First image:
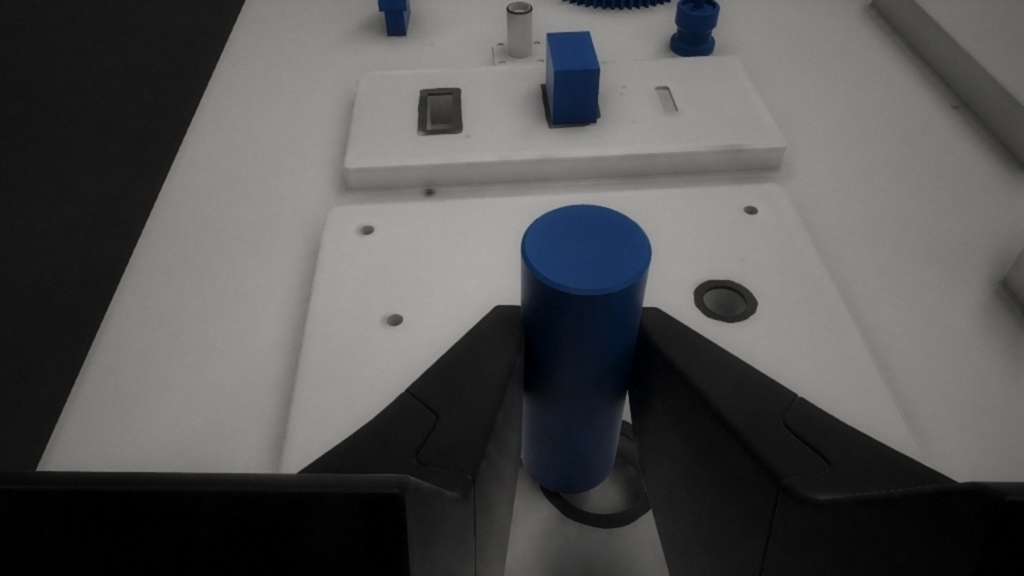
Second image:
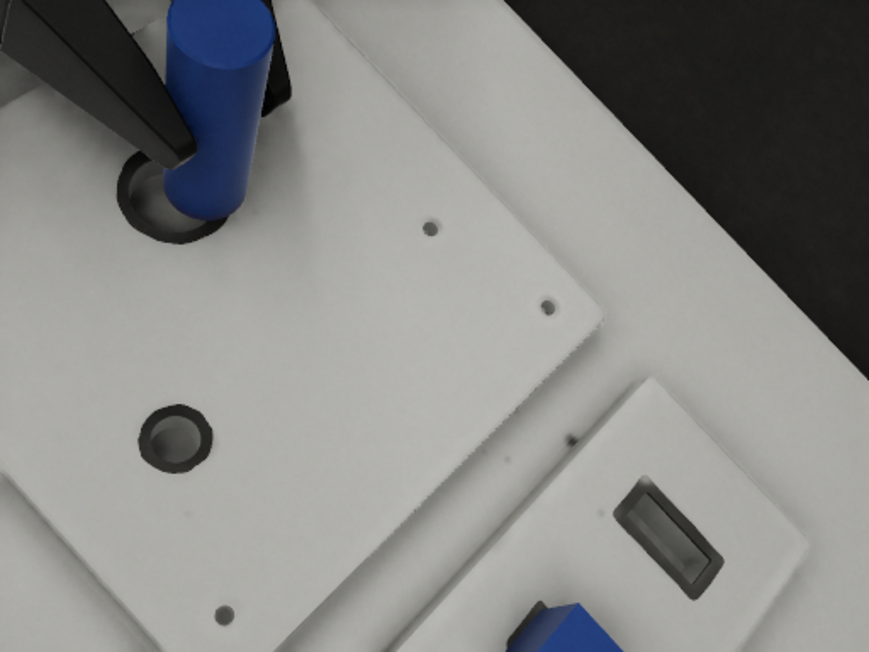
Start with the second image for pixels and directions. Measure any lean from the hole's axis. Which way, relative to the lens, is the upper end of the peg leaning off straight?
Away from the lens

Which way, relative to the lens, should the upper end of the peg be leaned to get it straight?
Toward the lens

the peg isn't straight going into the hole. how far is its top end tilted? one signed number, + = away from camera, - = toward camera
+2°

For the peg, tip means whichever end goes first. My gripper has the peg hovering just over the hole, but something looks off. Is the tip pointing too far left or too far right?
Too far right.

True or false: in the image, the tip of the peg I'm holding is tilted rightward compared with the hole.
True

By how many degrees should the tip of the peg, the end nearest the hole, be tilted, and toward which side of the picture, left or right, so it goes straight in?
2° to the left

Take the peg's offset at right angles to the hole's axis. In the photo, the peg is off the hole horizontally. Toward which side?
The right side

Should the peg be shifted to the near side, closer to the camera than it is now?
Yes

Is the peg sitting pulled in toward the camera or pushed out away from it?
Pushed out away from the camera, 2.2 mm.
